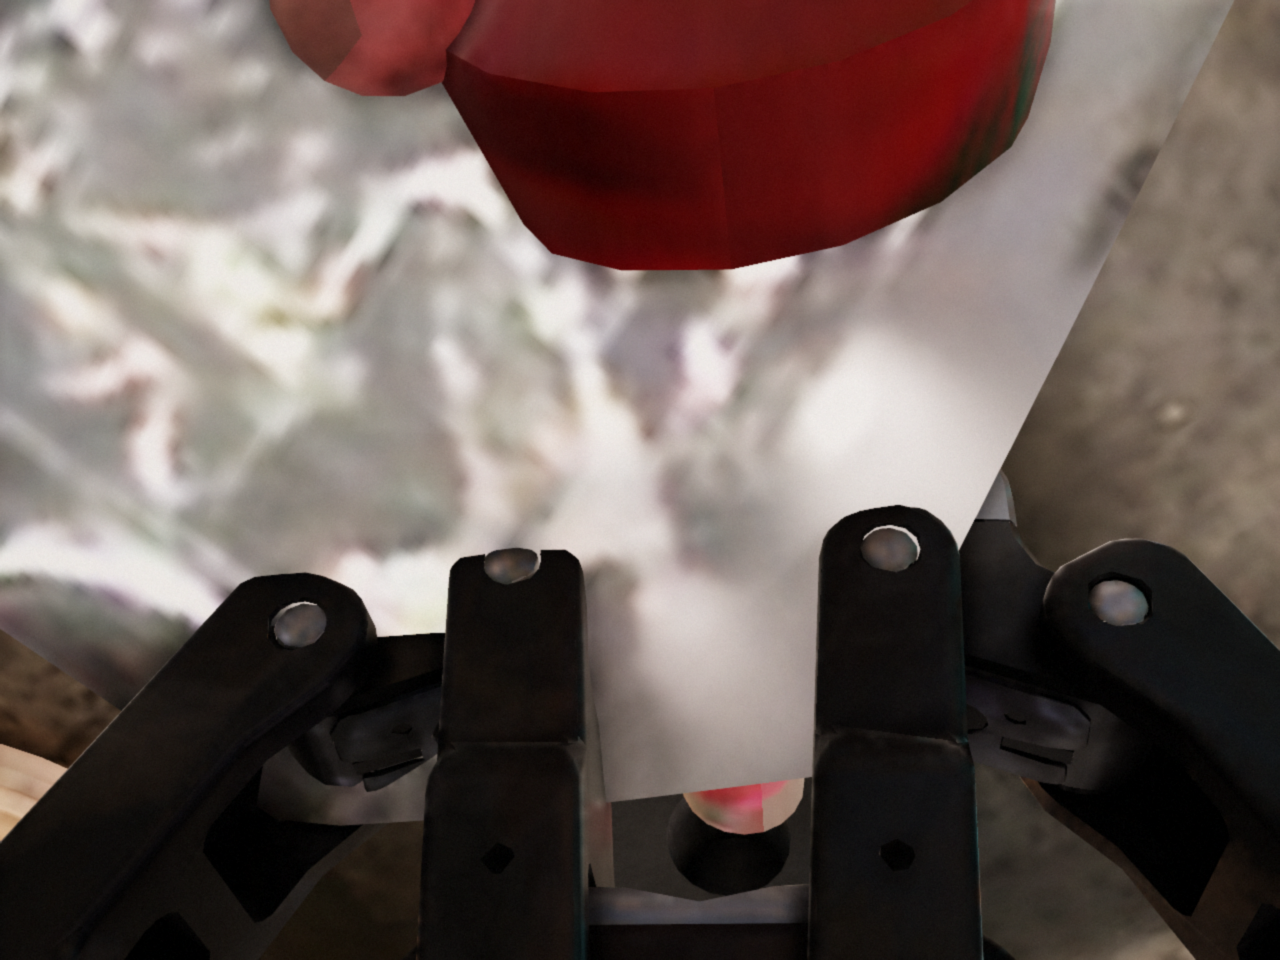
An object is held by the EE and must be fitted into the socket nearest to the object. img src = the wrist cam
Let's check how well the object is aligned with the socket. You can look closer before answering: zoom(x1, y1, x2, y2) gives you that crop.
zoom(610, 630, 940, 960)
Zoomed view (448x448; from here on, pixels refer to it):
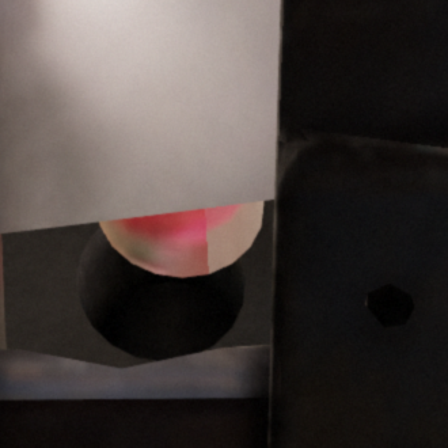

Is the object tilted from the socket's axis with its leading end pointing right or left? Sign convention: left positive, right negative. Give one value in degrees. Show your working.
Leading end at (179, 204)
10 mm back along its center line: (174, 157)
If it were straight, that would be at (174, 168)
The difference has a component of 1.8 px right
At about 9.02 px/mm, that's 1.8 / 9.02 = 0.2 mm
Its rear end leans asin(0.2 / 10) = 1° that way, so its leading end points left
Final answer: 1

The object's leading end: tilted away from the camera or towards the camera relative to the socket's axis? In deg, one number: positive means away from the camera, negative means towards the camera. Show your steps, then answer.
Leading end at (179, 204)
10 mm back along its center line: (174, 157)
If it were straight, that would be at (174, 168)
The difference has a component of 10.5 px away from the camera
At about 8.34 px/mm, that's 10.5 / 8.34 = 1.3 mm
Its rear end leans asin(1.3 / 10) = 7° that way, so its leading end points towards the camera
Final answer: -7

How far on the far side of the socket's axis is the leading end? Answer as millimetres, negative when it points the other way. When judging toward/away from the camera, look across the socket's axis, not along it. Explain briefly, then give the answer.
Leading end at (179, 204), socket at (160, 280)
Gap along the axis ≈ 40.8 mm
Pushed straight in, it lands at (196, 330)
Its miss has a component of 54.5 px towards the camera
Scale that way ≈ 7.3 px/mm
Offset = 54.5 / 7.3 = 7.5 mm
Final answer: -7.5
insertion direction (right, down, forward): [0.11, 0.57, 0.81]
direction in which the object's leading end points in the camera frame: [0.10, 0.67, 0.74]
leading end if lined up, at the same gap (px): (138, 150)
